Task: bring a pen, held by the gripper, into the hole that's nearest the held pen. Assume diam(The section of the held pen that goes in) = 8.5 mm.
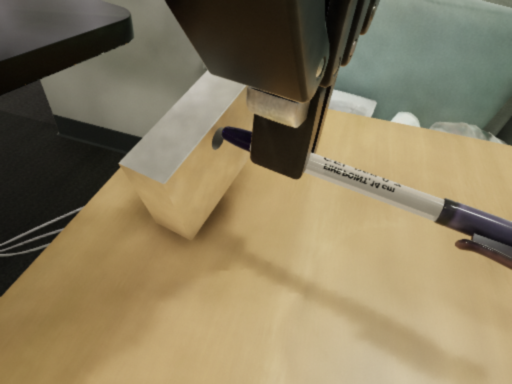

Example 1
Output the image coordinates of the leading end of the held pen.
(223, 131)
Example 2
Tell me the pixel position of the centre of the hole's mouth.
(218, 138)
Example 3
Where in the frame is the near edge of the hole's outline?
(213, 136)
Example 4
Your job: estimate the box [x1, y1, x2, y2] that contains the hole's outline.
[211, 127, 224, 149]
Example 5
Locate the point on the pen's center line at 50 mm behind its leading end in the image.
(335, 173)
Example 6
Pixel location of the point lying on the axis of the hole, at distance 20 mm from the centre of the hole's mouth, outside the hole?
(258, 153)
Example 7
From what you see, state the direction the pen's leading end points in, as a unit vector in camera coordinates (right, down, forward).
[-0.88, -0.37, 0.28]
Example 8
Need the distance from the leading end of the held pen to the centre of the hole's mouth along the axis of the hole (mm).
3.6 mm
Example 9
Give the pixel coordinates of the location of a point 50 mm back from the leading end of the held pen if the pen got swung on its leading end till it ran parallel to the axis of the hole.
(335, 174)
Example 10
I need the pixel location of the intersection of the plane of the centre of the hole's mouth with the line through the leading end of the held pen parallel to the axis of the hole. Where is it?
(216, 128)
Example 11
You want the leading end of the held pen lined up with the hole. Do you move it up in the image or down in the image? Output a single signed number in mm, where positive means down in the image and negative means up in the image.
+3.5
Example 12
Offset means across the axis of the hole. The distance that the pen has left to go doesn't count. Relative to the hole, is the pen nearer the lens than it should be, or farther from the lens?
Nearer
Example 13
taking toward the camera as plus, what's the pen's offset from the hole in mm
+5.2 mm
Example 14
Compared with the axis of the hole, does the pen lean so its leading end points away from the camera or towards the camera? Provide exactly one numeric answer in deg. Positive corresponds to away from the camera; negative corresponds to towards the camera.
0
